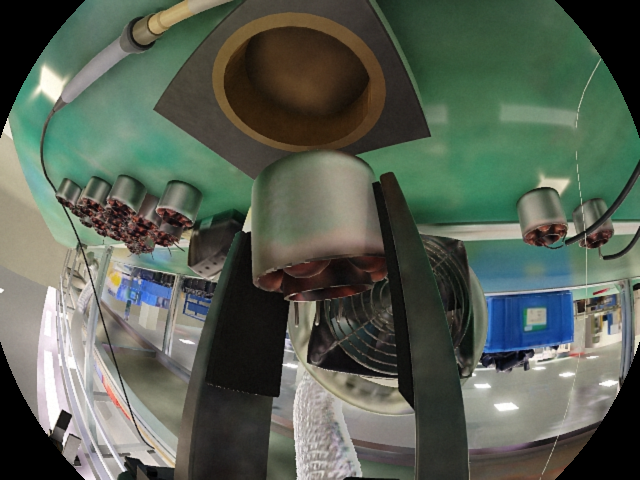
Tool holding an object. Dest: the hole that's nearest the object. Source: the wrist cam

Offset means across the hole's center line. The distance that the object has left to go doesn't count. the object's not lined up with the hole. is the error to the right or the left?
to the right
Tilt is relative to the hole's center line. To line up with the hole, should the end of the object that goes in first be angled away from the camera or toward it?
toward
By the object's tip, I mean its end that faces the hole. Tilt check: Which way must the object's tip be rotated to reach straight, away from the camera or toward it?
The tip must be rotated 4.5° toward the camera.
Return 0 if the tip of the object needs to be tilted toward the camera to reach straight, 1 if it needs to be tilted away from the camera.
0
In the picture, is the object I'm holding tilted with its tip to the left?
Yes
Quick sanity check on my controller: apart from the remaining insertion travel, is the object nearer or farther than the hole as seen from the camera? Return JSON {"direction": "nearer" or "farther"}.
{"direction": "farther"}
